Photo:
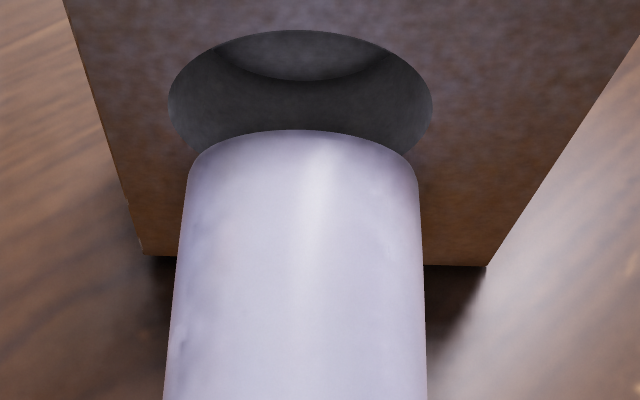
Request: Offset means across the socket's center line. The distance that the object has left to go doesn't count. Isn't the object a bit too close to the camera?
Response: No
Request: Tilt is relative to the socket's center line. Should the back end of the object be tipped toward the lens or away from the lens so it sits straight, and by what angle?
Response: Toward the lens, 7°
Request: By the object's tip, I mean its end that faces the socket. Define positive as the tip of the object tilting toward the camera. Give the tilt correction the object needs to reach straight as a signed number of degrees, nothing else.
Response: -7
